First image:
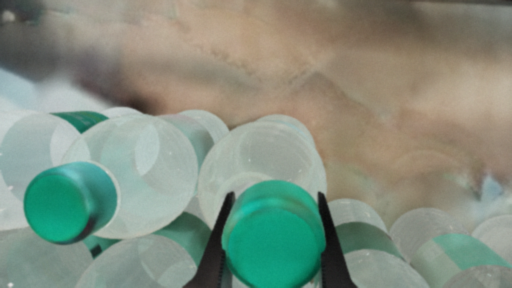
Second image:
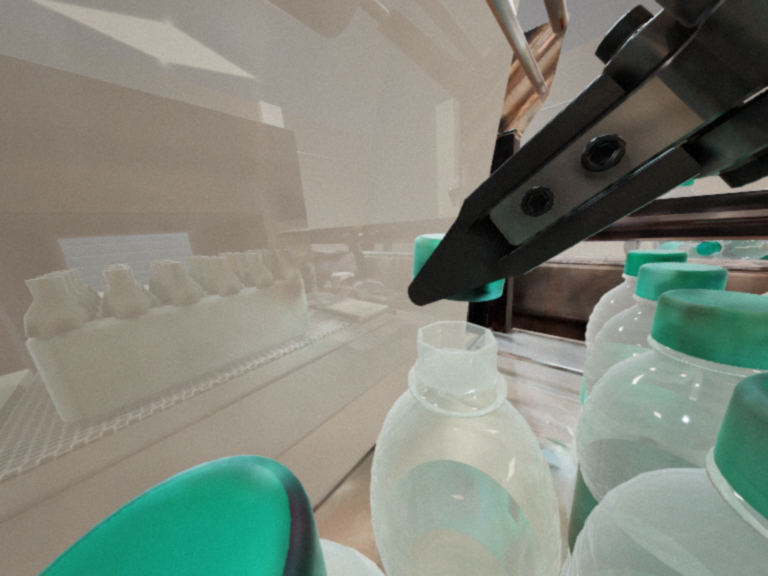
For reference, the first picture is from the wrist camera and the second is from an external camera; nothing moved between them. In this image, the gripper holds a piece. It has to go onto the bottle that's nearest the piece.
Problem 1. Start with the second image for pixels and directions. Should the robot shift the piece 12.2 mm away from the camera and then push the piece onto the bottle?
Not yet. That move goes the wrong way. Tilt the piece's tail end 6.6° left and 2.2° away from the camera, pivoting on its leading end. Move the piece 12.2 mm towards the camera. Then push it straight on.
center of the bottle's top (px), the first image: (246, 222)
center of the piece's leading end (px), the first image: (275, 223)
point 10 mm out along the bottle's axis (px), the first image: (242, 231)
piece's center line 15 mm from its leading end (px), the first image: (273, 245)
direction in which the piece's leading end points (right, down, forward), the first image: [0.10, -0.23, 0.97]
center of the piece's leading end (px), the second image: (454, 287)
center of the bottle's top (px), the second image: (454, 335)
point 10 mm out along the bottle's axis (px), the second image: (454, 305)
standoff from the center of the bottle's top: 12.9 mm
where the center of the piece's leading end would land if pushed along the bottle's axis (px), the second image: (455, 320)
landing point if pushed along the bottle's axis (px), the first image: (277, 212)
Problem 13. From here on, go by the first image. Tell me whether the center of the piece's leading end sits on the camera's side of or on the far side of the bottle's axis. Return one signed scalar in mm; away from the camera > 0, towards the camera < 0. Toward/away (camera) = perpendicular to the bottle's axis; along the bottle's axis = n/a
-7.1
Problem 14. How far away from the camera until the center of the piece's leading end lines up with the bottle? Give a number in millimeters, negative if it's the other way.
7.1
